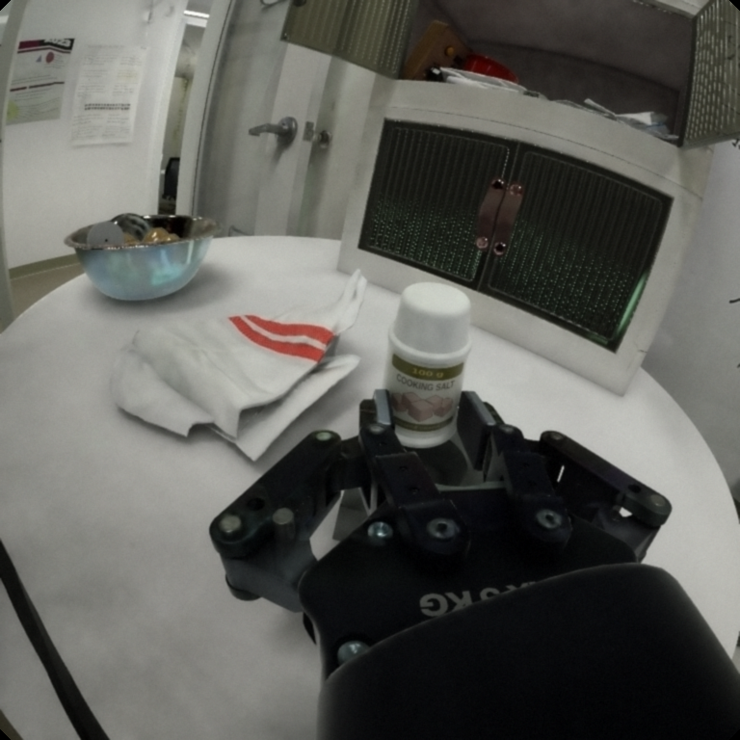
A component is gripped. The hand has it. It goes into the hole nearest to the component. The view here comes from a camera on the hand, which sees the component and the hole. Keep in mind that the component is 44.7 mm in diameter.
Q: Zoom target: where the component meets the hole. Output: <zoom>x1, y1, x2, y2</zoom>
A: <zoom>250, 260, 540, 550</zoom>
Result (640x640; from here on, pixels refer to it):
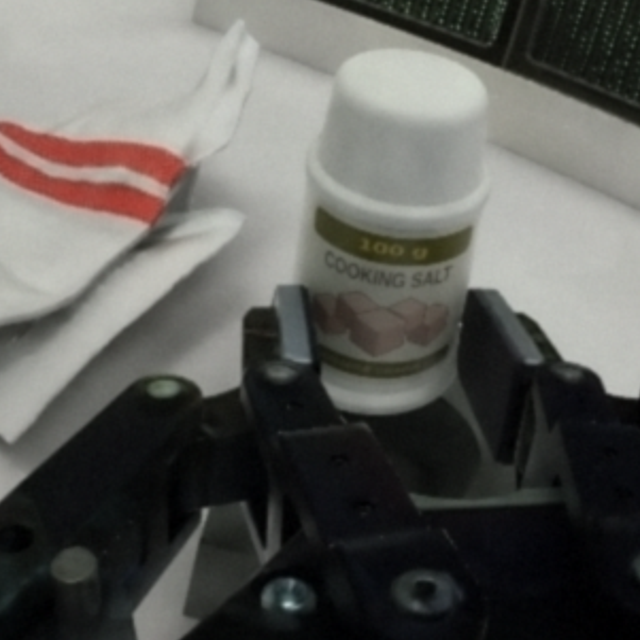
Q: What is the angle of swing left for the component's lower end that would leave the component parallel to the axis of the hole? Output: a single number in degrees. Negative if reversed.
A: +6
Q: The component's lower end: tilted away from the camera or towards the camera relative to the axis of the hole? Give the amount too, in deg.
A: Away, 9°
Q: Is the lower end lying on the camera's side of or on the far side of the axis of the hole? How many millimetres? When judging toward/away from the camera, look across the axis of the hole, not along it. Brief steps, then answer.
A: Lower end at (367, 345), hole at (387, 435)
Gap along the axis ≈ 18.3 mm
Pushed straight in, it lands at (348, 401)
Its miss has a component of 19.1 px away from the camera
Scale that way ≈ 2.63 px/mm
Offset = 19.1 / 2.63 = 7.3 mm
Answer: Far side, 7.3 mm
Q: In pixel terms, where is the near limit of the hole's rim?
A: (363, 505)
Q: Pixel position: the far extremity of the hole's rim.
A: (406, 378)
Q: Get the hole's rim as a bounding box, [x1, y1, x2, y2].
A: [289, 370, 481, 513]
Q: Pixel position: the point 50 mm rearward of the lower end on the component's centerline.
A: (399, 165)
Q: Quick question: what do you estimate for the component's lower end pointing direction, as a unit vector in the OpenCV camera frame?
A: [-0.04, 0.80, 0.60]
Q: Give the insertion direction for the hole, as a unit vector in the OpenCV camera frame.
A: [-0.19, 0.84, 0.51]
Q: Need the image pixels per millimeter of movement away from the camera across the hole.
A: 2.7
